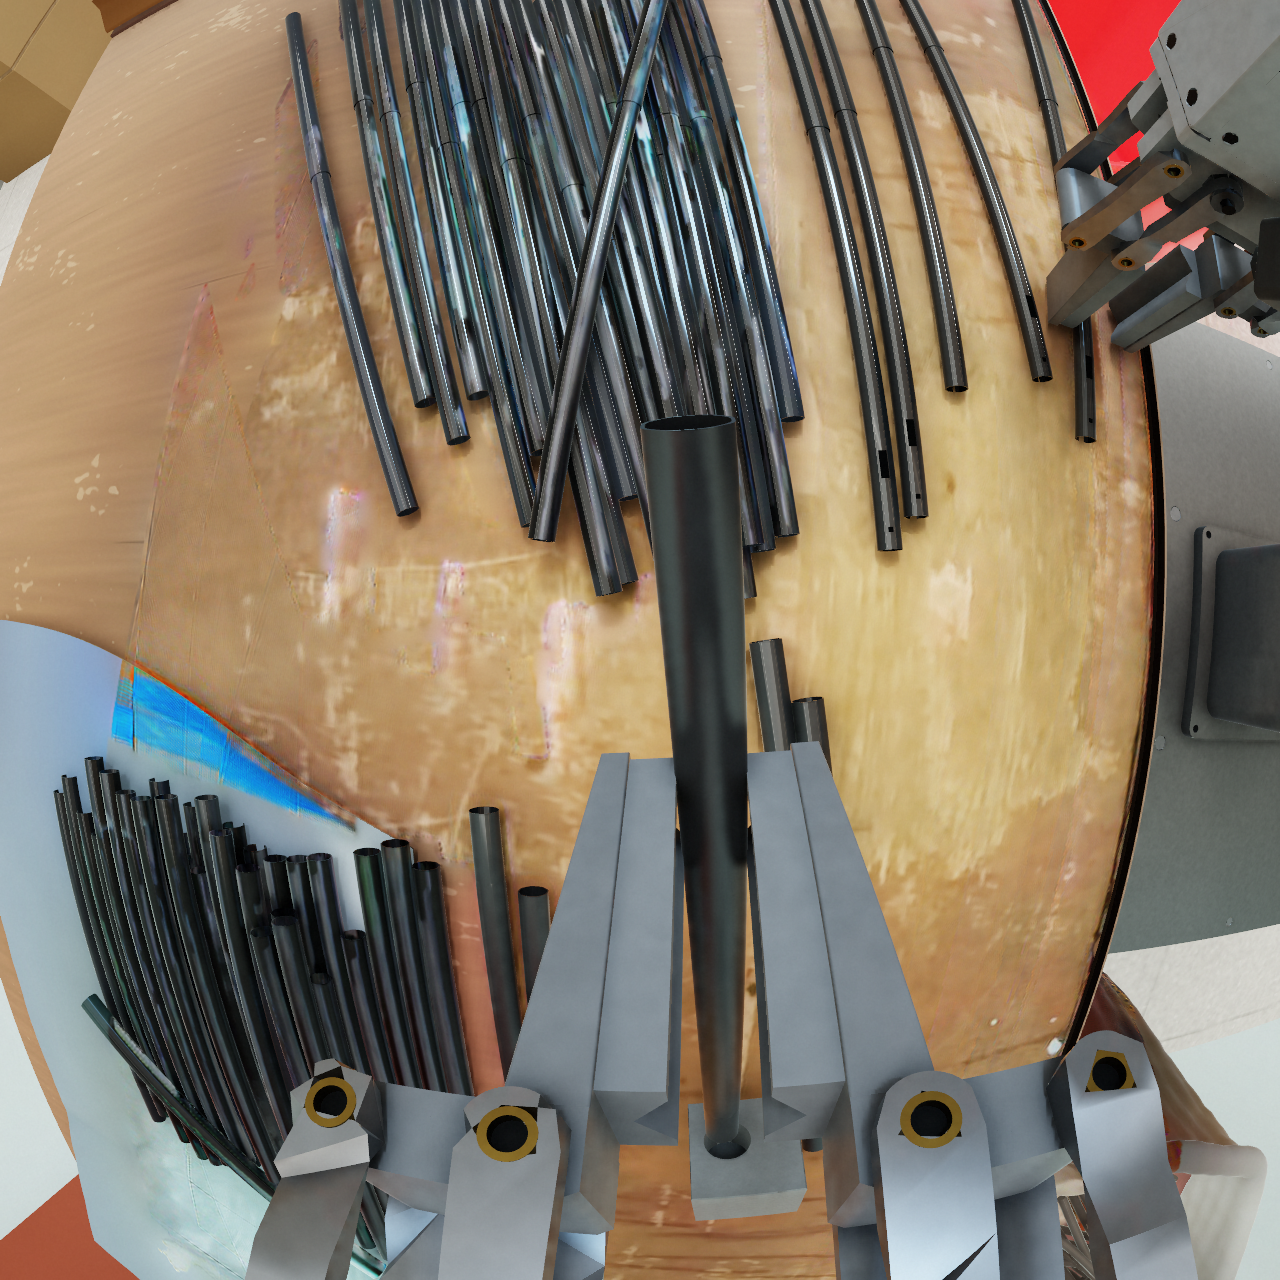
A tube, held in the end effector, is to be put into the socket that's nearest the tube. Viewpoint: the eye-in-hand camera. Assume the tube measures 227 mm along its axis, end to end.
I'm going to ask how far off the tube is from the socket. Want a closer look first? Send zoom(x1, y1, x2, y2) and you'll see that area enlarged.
zoom(670, 1090, 770, 1190)
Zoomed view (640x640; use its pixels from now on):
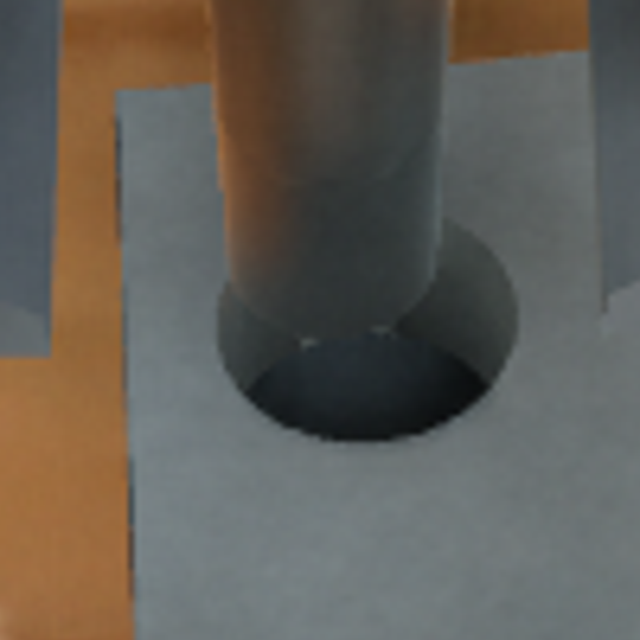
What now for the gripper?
It's lined up and straight, so slide it straight in.
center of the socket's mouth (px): [366, 321]
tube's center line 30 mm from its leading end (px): [330, 84]
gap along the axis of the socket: 12.3 mm
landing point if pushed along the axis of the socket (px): [334, 321]
